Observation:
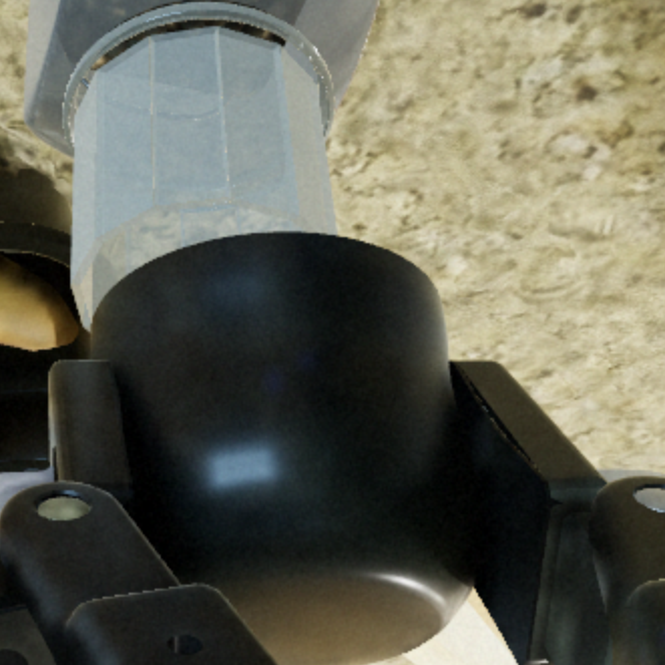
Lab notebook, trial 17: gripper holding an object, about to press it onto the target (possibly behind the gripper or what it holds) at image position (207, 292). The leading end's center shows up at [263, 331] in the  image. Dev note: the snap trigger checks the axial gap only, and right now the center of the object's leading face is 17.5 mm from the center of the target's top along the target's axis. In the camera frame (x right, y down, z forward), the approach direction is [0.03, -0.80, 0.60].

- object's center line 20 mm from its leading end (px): [273, 467]
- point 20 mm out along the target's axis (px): [213, 401]
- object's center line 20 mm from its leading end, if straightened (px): [274, 457]
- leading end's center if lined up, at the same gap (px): [212, 387]
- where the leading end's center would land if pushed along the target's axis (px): [255, 234]
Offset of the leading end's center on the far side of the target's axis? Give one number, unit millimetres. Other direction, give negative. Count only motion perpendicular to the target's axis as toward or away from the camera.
-11.9
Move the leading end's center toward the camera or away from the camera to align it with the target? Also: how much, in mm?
11.9 mm away
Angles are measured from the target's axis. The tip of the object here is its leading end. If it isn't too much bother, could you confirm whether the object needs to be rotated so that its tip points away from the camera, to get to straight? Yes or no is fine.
Yes
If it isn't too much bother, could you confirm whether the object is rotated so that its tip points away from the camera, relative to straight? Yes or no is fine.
No
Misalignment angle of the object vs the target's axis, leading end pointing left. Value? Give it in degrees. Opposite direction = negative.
-1
